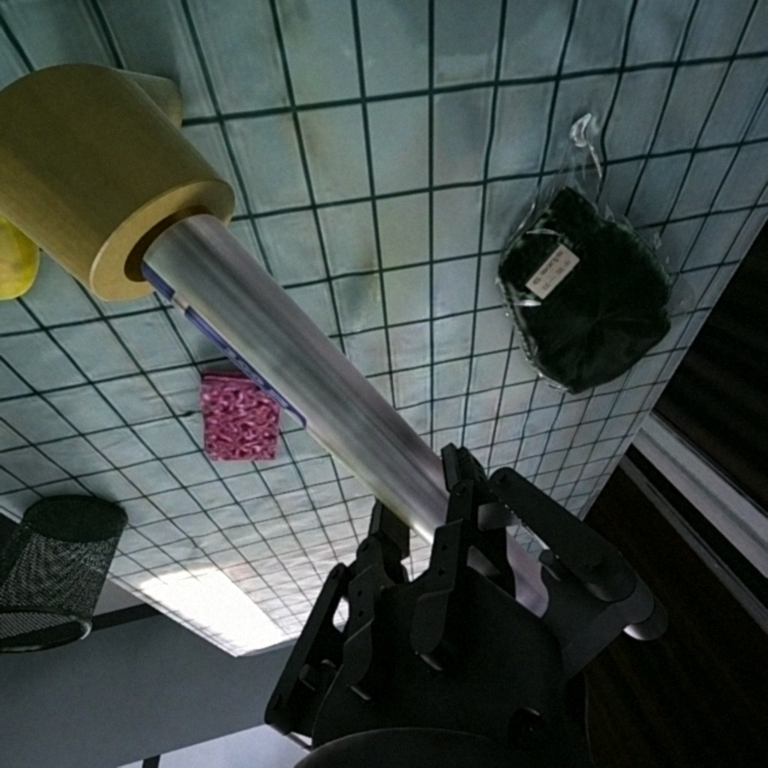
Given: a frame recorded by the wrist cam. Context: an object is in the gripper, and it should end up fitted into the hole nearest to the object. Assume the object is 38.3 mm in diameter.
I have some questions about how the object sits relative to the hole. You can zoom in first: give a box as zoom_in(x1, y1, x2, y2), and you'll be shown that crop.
zoom_in(50, 80, 460, 490)
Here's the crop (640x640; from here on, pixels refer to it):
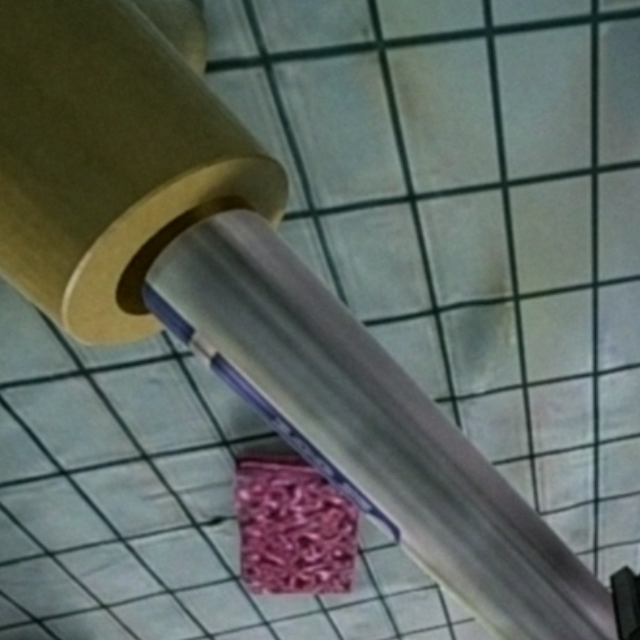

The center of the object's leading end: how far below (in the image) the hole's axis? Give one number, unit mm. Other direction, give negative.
-2.0

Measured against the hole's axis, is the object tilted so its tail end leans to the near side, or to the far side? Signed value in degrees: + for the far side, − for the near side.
0

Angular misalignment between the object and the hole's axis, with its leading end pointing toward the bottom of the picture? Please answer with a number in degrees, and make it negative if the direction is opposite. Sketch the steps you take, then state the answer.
Leading end at (200, 256)
50 mm back along its center line: (341, 398)
If it were straight, that would be at (343, 396)
The difference has a component of 2.3 px toward the bottom of the picture
At about 3.51 px/mm, that's 2.3 / 3.51 = 0.7 mm
Its tail end leans asin(0.7 / 50) = 1° that way, so its leading end points toward the top of the picture
Answer: -1
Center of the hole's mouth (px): (191, 258)
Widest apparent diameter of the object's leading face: 142 px
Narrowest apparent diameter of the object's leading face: 60 px
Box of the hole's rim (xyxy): [115, 195, 256, 315]
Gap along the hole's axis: 0.8 mm
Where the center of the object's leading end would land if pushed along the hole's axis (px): (197, 253)
